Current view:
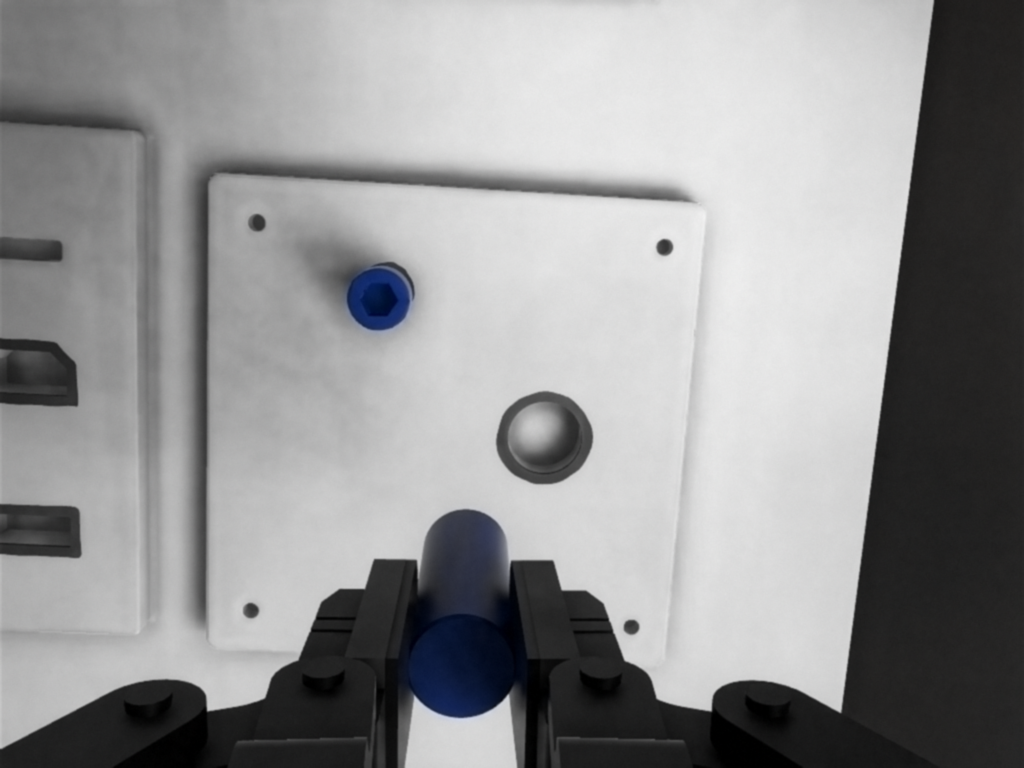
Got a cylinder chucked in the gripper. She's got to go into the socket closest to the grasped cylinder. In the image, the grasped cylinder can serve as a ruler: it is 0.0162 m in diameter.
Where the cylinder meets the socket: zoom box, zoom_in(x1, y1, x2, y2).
zoom_in(290, 270, 750, 730)
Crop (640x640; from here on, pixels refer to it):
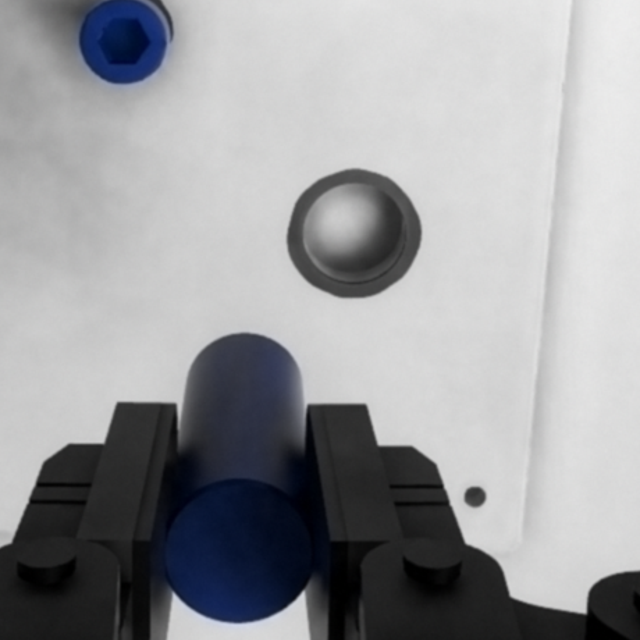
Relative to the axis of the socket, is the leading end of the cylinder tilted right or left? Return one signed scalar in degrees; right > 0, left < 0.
0
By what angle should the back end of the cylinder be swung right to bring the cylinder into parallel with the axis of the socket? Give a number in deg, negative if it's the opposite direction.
0
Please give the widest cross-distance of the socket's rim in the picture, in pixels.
104 px
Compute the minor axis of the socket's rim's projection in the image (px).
100 px
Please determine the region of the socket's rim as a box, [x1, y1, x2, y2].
[303, 183, 406, 284]
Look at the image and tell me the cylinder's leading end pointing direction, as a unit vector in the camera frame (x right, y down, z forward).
[-0.03, -0.19, 0.98]
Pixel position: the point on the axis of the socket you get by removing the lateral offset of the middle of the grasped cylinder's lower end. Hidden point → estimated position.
(372, 299)
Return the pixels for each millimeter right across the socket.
6.0
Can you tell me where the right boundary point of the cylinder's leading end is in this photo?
(302, 382)
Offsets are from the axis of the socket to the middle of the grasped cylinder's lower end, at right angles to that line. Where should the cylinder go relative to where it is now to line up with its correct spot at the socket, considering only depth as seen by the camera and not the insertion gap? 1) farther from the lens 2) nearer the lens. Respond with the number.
2
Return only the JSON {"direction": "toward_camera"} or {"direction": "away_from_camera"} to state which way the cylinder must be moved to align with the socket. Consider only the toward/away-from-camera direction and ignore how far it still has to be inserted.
{"direction": "toward_camera"}
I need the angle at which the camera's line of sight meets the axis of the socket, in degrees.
14 degrees
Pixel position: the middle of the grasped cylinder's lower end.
(244, 387)
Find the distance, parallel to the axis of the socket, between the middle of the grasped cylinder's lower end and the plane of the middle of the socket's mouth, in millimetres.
Hard to tell from nearly end-on: probably 22 to 46 mm. A look from the side would settle it.
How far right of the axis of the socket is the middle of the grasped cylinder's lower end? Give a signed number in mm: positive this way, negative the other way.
-18.7
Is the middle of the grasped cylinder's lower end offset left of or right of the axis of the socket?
Left
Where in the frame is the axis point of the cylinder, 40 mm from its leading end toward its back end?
(239, 515)
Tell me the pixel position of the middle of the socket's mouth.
(354, 234)
